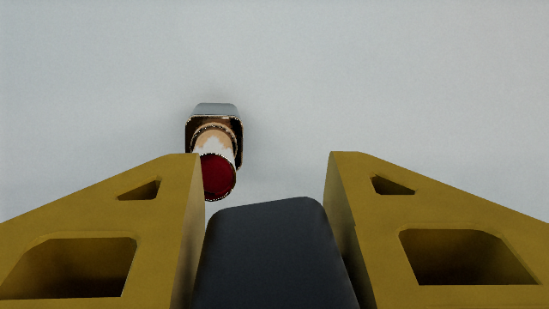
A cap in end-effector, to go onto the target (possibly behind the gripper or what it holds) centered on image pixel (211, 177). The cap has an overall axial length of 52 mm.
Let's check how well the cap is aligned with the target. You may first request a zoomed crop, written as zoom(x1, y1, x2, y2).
zoom(110, 29, 390, 309)
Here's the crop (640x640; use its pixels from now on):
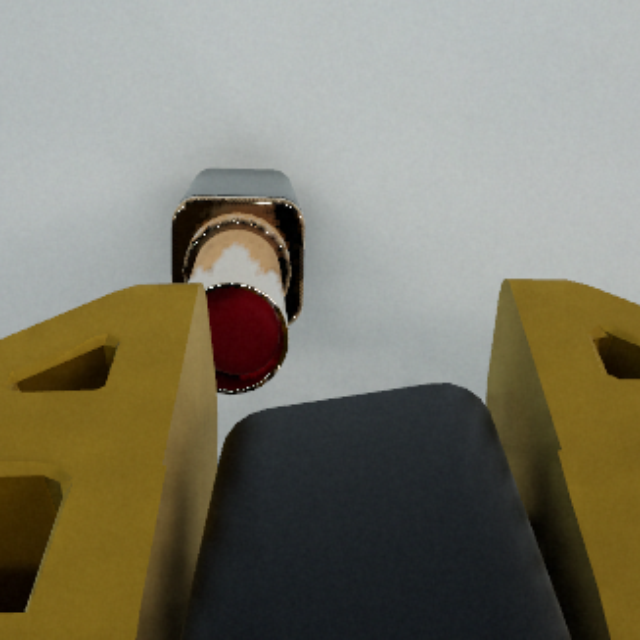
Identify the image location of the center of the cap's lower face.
(370, 521)
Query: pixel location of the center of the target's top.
(231, 339)
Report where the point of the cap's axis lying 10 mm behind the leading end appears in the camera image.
(377, 622)
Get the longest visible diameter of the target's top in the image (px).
118
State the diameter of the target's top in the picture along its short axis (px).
113
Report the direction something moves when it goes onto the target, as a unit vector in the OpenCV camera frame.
[-0.10, -0.17, 0.98]
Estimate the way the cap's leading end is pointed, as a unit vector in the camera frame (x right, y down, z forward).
[-0.04, -0.27, 0.96]
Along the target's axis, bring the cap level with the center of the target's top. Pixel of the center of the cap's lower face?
(332, 378)
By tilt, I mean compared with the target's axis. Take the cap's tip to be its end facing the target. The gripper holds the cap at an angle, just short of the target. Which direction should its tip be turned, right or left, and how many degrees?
Left, 4 degrees
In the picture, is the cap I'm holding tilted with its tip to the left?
No
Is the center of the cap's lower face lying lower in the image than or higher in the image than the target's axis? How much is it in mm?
3.4 mm lower
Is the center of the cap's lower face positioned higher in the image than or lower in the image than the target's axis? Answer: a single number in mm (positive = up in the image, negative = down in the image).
-3.4
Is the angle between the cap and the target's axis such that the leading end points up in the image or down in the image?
up
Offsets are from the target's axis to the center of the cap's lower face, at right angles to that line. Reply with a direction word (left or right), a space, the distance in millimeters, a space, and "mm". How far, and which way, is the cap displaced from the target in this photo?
right 8.0 mm
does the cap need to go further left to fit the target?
yes
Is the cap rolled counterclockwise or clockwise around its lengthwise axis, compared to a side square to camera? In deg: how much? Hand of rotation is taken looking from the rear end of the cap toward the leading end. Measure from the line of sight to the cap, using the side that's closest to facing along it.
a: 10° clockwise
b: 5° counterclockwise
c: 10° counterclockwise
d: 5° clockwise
b
